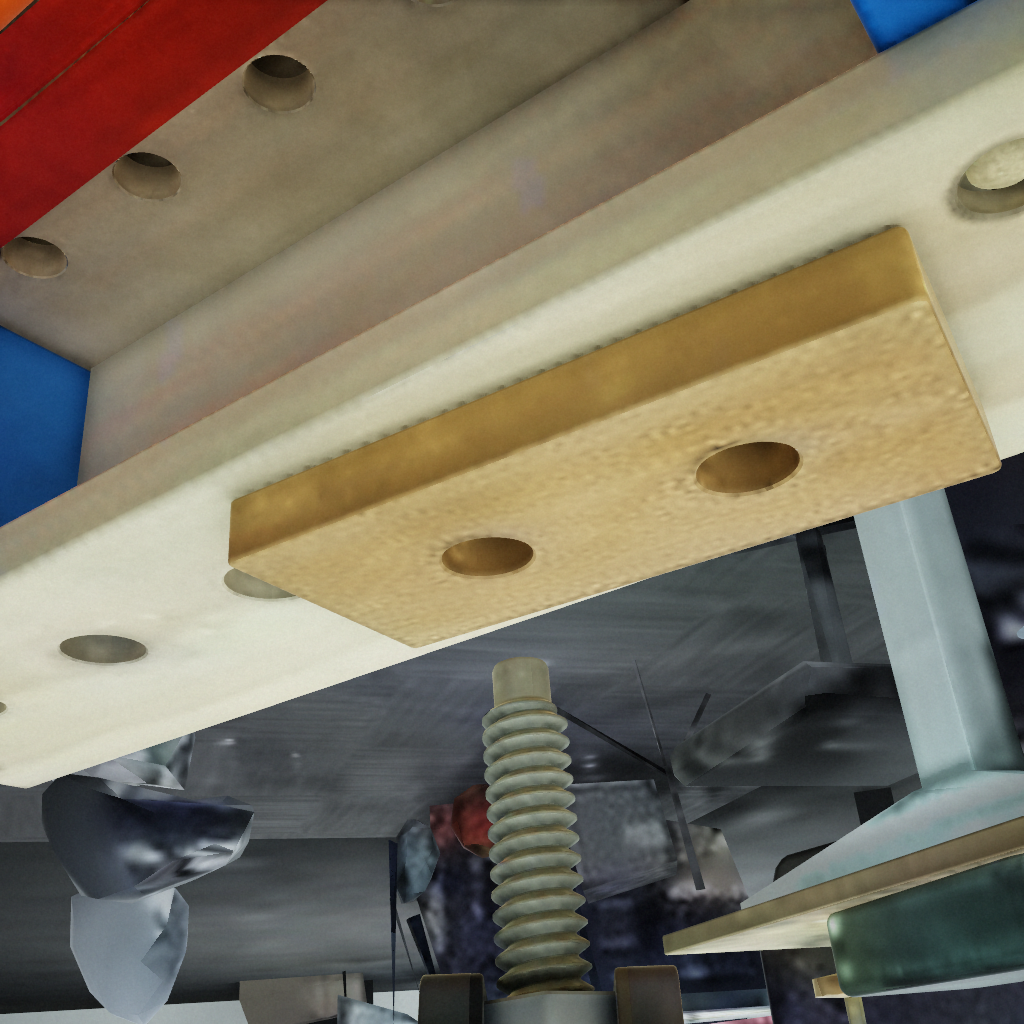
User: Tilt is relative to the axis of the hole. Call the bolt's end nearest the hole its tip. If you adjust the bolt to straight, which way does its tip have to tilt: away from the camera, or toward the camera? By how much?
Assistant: Toward the camera, 4.4 degrees
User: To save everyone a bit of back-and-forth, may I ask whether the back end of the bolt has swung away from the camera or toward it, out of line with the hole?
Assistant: Toward
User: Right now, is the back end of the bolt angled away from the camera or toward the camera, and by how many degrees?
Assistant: Toward the camera, 4.4 degrees
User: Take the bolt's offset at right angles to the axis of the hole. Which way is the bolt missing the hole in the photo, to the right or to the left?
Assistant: It's missing it to the right.
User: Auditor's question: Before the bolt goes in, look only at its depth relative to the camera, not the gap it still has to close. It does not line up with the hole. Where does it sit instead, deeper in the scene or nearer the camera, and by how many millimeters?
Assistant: Deeper in the scene, 5.9 mm
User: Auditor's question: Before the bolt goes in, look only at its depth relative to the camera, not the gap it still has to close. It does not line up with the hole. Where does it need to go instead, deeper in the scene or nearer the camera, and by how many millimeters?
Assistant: Nearer the camera, 5.9 mm
